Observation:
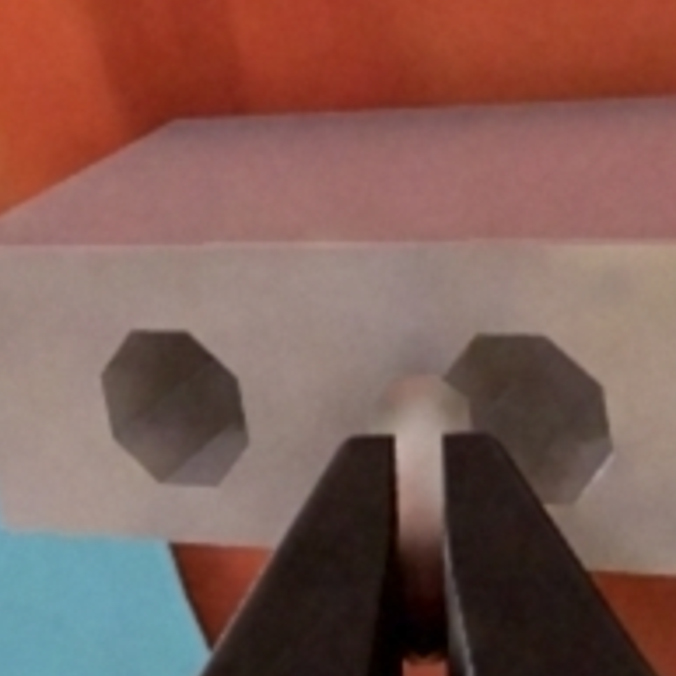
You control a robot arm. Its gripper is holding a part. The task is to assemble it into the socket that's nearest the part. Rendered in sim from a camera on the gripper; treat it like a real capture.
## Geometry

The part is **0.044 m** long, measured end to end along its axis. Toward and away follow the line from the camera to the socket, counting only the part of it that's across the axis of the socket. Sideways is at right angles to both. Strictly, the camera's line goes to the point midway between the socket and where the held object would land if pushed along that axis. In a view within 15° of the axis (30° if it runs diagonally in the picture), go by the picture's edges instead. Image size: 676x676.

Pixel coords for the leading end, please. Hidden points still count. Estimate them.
(420, 423)

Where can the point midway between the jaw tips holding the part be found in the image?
(420, 516)

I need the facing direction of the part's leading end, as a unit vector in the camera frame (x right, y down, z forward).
[-0.02, 0.02, 1.00]

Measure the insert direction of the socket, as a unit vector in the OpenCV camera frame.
[0.41, -0.19, 0.89]

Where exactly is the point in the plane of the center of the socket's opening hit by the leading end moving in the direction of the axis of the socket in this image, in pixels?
(435, 407)

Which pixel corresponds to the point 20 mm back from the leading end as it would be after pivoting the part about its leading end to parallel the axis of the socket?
(289, 558)

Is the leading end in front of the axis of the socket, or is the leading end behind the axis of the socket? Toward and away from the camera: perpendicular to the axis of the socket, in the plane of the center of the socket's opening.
behind

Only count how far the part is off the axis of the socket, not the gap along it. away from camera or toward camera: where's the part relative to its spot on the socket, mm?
away from camera, 4.8 mm

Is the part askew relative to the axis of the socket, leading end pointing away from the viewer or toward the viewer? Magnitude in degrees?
26° away

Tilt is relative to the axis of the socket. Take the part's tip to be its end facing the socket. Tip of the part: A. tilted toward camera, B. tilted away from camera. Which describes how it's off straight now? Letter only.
B

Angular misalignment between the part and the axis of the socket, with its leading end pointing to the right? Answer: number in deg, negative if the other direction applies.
-11

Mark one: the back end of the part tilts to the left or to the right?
right
